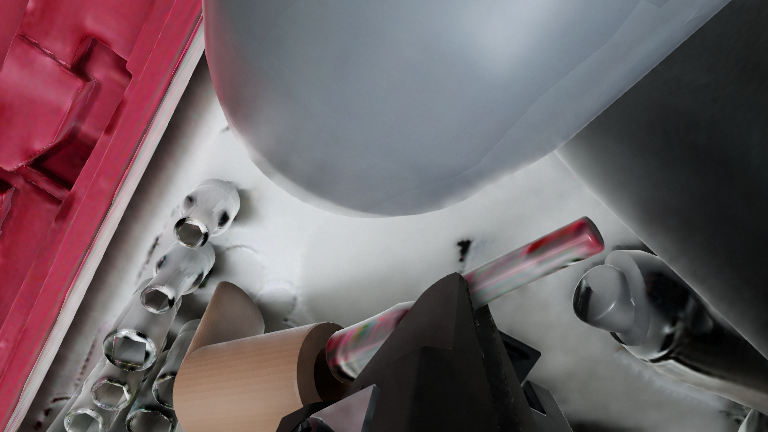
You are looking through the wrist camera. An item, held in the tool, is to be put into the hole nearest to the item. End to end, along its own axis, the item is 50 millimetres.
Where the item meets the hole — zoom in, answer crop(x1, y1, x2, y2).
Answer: crop(220, 172, 480, 432)
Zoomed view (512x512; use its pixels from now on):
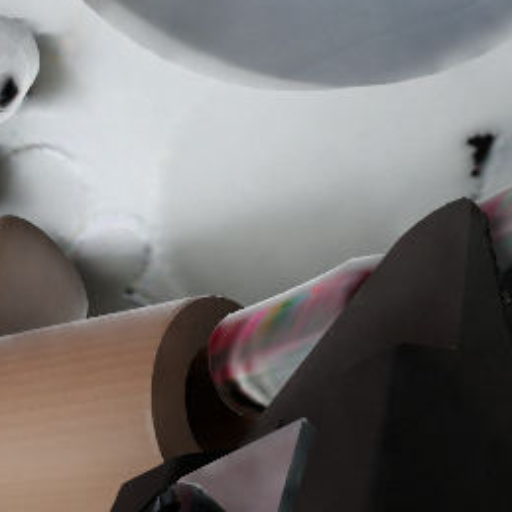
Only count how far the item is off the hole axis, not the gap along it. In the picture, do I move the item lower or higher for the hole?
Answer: Move it lower in the picture.
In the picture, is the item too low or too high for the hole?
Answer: It's too high in the picture.
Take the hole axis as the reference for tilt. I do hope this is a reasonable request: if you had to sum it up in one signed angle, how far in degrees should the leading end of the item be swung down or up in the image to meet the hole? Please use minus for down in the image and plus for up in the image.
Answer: +13°
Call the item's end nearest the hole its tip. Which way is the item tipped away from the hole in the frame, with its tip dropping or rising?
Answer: dropping
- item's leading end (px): (237, 370)
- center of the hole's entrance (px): (223, 400)
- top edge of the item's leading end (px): (222, 319)
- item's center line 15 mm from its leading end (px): (364, 310)
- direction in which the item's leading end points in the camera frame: [-0.76, 0.46, 0.45]
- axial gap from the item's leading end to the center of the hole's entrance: 2 mm
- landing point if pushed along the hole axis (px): (218, 373)
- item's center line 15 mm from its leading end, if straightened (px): (374, 349)
